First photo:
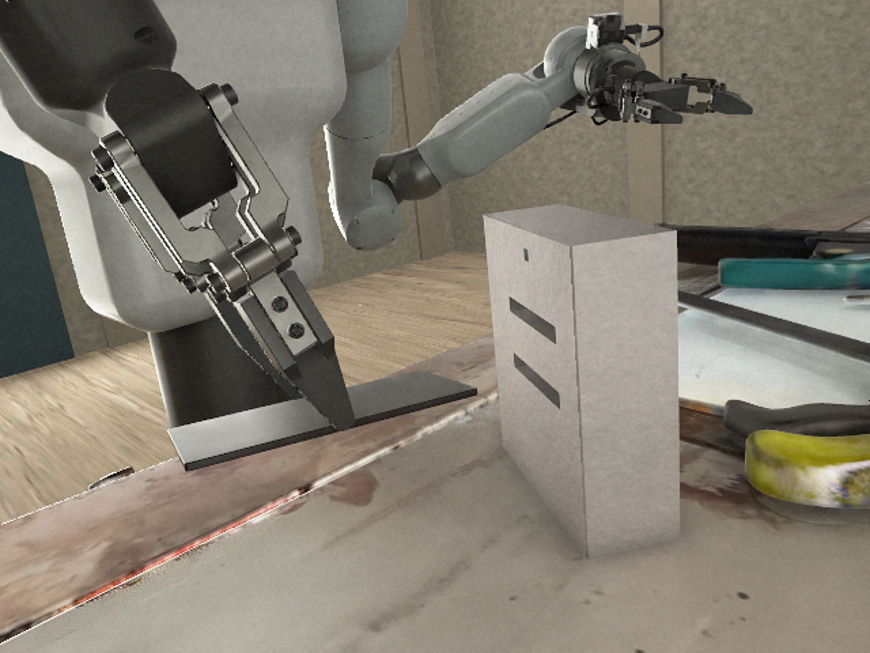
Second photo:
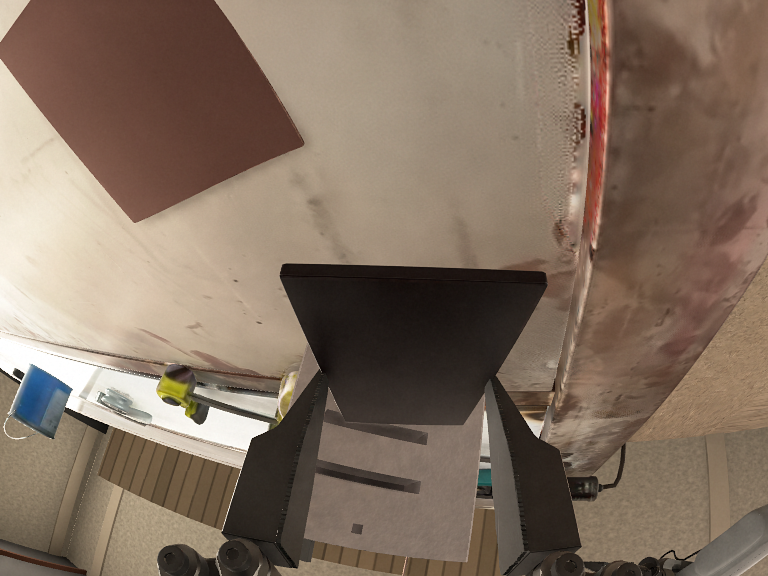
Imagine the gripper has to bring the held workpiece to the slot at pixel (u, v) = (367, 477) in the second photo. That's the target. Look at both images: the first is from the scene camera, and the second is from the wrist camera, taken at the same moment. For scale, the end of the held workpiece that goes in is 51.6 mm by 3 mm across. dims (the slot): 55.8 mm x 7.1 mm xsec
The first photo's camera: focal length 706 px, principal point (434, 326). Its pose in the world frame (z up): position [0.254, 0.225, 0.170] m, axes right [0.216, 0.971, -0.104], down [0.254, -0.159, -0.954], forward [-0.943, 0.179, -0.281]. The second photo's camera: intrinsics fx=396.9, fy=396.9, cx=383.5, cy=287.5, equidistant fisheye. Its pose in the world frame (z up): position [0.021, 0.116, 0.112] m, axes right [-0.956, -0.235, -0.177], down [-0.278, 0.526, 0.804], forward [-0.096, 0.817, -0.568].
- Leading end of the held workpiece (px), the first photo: (447, 381)
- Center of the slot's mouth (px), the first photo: (530, 318)
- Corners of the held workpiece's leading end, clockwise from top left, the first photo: (420, 369), (478, 387), (479, 395), (421, 375)
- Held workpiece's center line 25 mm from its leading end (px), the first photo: (393, 394)
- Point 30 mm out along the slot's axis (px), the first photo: (460, 329)
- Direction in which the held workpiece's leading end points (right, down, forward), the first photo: [0.88, -0.18, 0.43]
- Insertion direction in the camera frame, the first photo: [0.97, -0.16, 0.18]
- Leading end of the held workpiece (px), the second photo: (404, 421)
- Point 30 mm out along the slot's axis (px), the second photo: (381, 471)
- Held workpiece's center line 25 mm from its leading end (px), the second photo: (405, 405)
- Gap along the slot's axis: 36.8 mm
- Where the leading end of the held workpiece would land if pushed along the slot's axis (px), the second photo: (384, 437)
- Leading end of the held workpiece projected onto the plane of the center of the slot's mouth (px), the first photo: (530, 366)
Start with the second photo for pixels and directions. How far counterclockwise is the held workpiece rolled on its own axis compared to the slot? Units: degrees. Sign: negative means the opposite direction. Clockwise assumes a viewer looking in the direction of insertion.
7.1
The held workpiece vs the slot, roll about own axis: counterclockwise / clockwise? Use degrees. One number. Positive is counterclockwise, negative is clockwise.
7.1
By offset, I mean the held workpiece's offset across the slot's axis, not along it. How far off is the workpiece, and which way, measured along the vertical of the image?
21.6 mm toward the top
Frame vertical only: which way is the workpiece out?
Toward the top
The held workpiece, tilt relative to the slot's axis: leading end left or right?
Right
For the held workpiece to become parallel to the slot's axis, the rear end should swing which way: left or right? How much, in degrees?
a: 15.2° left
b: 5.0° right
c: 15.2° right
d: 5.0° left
c
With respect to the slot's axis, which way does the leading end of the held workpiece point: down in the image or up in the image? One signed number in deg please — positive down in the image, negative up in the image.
0.6
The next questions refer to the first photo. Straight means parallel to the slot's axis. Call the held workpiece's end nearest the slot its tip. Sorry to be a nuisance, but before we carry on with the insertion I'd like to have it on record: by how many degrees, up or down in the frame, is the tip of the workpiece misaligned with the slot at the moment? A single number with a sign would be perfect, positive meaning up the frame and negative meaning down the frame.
+2.9°
